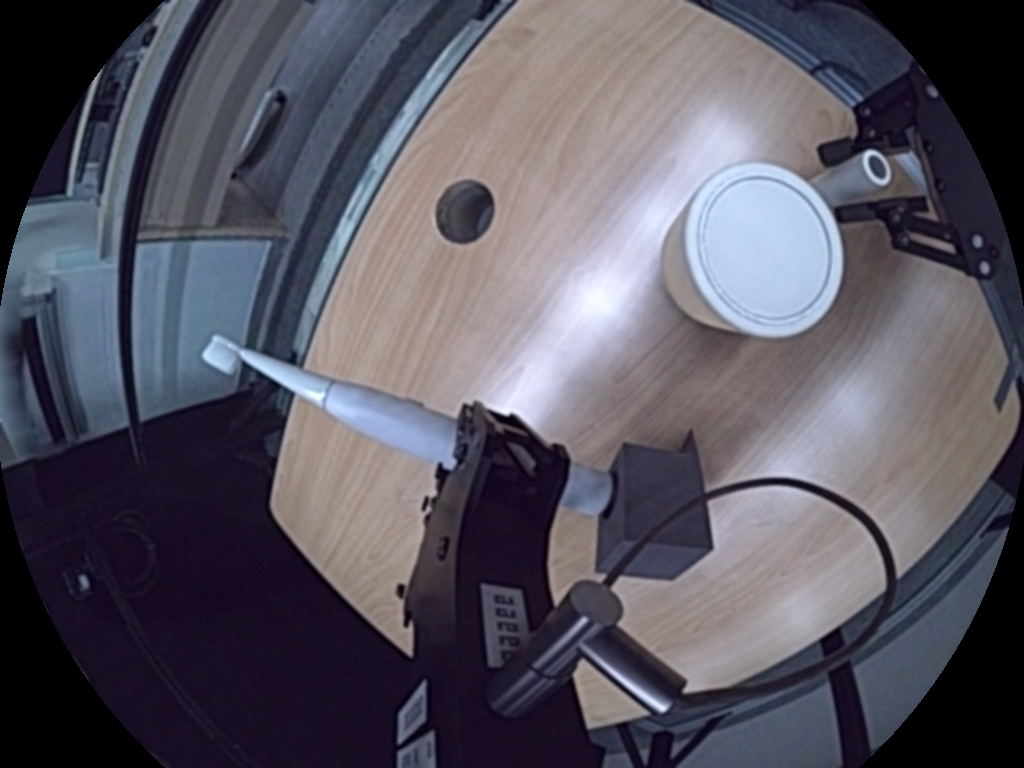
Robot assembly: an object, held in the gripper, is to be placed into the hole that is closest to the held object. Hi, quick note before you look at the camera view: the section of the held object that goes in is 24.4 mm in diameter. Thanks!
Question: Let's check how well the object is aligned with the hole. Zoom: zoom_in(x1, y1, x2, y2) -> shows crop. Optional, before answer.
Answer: zoom_in(540, 450, 640, 550)
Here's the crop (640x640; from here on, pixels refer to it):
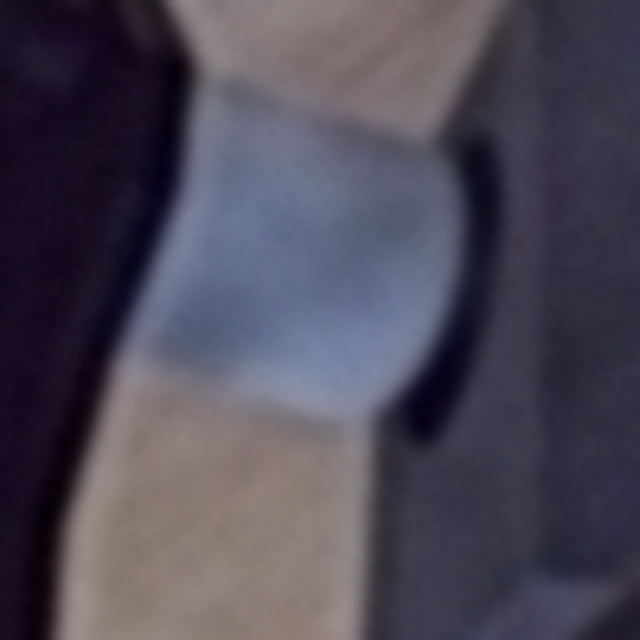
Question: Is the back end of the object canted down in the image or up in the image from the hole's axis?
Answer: Up
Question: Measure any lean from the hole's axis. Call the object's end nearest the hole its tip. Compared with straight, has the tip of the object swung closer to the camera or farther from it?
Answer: farther
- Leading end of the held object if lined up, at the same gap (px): [399, 280]
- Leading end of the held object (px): [388, 281]
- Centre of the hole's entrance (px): [449, 289]
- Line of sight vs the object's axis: 62°
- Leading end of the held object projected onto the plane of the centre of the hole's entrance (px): [436, 289]
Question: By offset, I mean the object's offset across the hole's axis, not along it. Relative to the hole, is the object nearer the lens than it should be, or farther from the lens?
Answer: Farther
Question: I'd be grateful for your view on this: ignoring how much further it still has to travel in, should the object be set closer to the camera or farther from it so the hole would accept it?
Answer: closer
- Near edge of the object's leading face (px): [458, 297]
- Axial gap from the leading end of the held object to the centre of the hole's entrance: 4 mm
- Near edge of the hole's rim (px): [494, 297]
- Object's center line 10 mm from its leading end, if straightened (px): [271, 259]
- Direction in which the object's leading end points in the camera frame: [0.92, 0.36, 0.15]
